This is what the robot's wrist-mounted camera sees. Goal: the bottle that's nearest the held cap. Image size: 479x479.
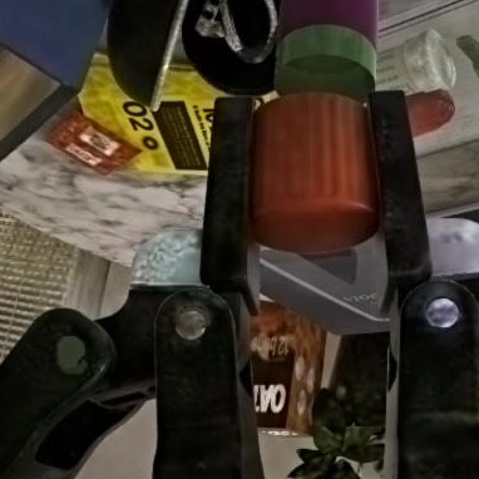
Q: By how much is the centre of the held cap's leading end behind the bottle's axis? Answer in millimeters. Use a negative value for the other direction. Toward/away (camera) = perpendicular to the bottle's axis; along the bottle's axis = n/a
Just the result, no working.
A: -1

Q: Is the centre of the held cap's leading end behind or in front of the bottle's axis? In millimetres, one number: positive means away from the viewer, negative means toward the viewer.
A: -1

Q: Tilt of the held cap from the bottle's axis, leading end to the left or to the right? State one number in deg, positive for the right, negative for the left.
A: -5

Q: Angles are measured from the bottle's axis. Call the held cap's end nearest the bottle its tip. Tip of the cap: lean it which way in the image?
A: Right

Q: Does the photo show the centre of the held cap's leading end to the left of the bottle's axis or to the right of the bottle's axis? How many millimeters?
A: 2 mm left

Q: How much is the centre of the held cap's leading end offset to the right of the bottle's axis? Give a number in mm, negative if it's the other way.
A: -2
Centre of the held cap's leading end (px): (310, 126)
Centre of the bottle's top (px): (324, 86)
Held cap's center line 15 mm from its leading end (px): (312, 197)
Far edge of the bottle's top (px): (322, 113)
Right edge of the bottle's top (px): (375, 89)
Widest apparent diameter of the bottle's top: 102 px
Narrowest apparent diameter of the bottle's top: 59 px
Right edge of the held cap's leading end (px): (373, 125)
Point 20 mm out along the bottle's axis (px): (318, 173)
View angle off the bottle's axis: 55 deg
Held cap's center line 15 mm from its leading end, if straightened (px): (304, 197)
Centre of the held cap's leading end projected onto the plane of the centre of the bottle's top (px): (313, 81)
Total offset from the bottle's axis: 3 mm
